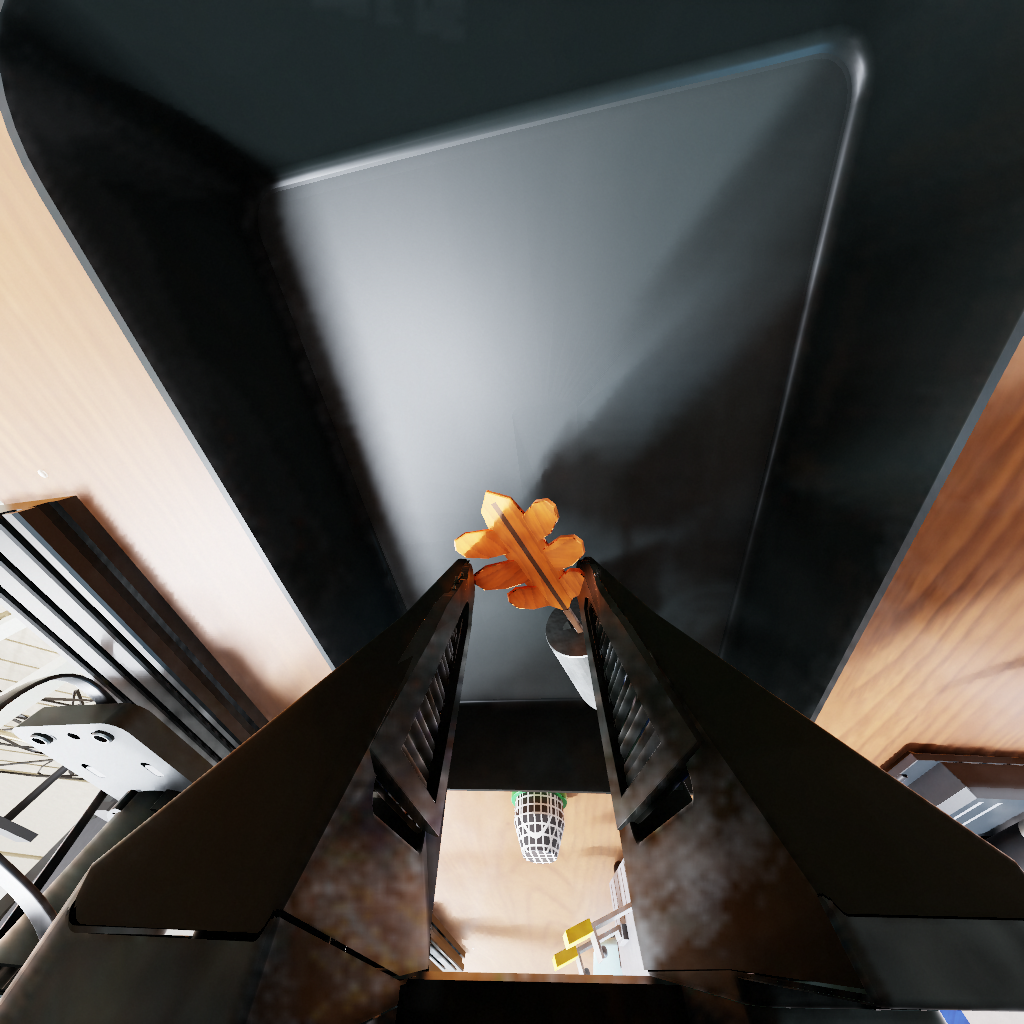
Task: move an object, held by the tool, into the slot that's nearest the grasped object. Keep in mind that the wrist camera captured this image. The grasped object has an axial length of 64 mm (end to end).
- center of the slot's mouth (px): (580,621)
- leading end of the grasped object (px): (580,630)
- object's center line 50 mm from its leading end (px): (512,529)
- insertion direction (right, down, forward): [0.45, 0.81, 0.38]
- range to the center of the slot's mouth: 12.4 cm
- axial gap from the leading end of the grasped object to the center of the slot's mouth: 0.8 mm
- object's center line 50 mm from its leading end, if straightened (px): (521,521)
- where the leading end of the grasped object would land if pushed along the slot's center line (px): (581,632)
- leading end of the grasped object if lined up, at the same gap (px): (579,620)

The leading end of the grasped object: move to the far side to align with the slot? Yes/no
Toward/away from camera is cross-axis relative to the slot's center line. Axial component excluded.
yes

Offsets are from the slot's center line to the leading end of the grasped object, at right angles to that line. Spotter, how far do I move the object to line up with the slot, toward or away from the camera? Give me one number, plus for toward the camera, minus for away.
-4.6 mm

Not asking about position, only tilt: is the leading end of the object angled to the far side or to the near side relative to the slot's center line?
far side
